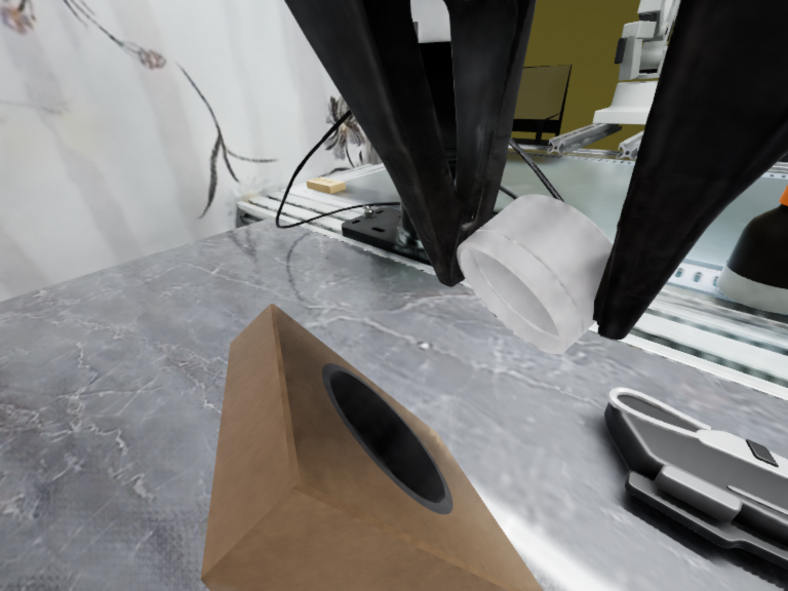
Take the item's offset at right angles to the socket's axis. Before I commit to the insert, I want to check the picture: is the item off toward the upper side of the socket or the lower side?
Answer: It's off toward the upper side in the picture.

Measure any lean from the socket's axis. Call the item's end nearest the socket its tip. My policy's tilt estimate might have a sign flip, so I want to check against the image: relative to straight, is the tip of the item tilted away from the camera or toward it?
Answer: The tip is tilted toward the camera.

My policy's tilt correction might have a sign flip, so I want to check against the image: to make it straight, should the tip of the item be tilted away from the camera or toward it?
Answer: The tip should be tilted away from the camera.

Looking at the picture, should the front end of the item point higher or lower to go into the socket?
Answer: lower
